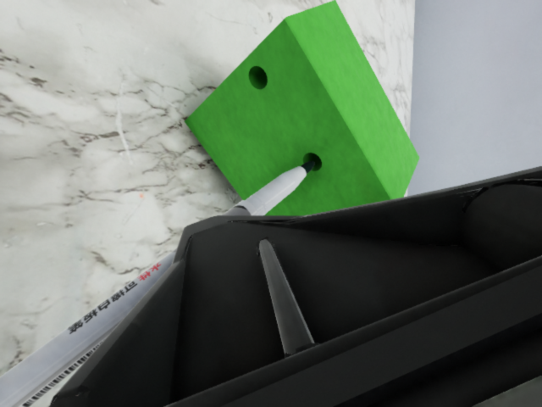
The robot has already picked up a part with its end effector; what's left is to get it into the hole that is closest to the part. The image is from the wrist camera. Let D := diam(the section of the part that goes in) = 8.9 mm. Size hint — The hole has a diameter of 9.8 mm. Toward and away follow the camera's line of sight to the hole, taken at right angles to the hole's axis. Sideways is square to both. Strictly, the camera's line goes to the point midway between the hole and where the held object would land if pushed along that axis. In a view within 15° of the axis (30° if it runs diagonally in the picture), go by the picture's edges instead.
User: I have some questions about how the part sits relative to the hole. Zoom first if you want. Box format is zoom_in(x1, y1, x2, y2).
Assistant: zoom_in(270, 120, 370, 220)
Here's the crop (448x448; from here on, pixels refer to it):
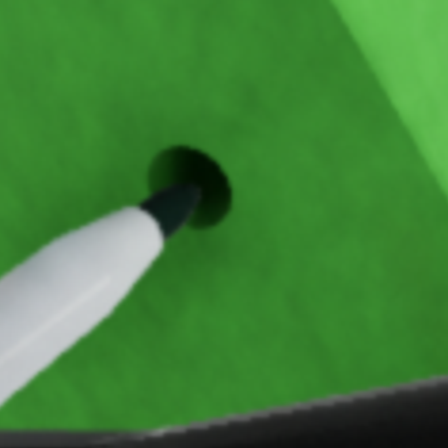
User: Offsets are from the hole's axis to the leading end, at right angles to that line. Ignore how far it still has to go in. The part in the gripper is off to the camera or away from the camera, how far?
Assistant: To the camera, 4.0 mm.
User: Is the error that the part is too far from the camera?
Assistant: No
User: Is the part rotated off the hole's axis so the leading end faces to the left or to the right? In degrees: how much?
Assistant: Right, 9°
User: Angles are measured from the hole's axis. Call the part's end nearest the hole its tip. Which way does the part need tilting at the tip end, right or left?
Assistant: Left
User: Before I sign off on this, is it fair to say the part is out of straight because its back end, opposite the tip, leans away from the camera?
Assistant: Yes
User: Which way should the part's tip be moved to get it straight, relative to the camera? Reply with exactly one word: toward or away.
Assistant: away
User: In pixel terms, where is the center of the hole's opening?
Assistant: (188, 188)
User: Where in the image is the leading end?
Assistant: (195, 188)
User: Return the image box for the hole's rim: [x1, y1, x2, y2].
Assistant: [147, 146, 231, 228]
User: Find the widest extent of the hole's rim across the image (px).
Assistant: 93 px
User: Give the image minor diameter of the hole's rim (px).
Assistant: 73 px
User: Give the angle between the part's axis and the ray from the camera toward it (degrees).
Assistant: 49°
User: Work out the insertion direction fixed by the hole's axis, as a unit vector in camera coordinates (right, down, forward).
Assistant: [0.52, -0.57, 0.64]
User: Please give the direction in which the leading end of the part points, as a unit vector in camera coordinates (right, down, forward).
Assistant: [0.68, -0.54, 0.50]
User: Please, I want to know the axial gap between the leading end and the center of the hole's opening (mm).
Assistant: 4.3 mm
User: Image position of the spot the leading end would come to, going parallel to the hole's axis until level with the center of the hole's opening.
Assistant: (213, 168)
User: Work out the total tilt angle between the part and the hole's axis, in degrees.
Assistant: 12°
